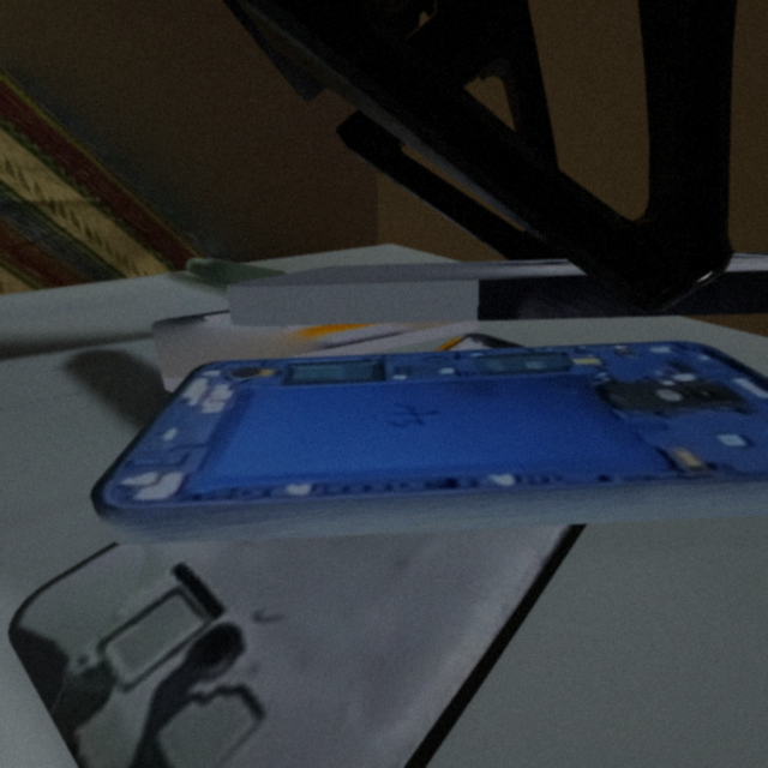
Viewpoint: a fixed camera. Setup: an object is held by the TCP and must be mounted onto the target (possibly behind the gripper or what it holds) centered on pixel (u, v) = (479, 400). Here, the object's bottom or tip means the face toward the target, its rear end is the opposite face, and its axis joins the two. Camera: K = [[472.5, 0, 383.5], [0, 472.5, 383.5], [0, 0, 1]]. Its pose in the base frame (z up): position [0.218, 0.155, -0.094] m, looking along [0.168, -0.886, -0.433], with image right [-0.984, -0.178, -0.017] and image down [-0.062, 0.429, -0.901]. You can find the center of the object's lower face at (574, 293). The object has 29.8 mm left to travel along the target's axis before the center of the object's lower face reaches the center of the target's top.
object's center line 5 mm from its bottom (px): (576, 272)
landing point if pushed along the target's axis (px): (557, 402)
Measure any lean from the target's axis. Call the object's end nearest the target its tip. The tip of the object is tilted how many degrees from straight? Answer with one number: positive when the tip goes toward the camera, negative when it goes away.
+8°
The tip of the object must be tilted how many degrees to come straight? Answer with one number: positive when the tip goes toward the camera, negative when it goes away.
-8°
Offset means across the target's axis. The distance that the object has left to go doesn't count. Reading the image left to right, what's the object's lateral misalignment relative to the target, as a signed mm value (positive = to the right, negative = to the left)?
+20.2 mm
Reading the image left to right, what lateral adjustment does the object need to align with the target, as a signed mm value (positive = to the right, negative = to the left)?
-20.2 mm
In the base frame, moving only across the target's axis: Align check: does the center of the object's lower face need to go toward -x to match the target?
no
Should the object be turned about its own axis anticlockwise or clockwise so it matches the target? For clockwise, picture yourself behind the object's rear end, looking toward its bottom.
anticlockwise
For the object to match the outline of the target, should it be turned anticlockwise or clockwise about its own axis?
anticlockwise
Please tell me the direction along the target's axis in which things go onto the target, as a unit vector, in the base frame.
[0.00, 0.00, -1.00]
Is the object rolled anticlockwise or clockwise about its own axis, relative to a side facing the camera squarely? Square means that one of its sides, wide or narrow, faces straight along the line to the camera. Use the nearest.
anticlockwise
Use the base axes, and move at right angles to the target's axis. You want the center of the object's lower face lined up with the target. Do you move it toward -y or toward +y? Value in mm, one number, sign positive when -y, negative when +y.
-1.7
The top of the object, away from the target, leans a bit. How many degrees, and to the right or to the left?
4° to the left
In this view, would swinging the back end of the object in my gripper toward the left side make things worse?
Yes
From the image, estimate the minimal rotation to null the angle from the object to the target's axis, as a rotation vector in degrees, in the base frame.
[-9, -3, 0]
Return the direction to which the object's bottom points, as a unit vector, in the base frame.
[-0.05, 0.15, -0.99]
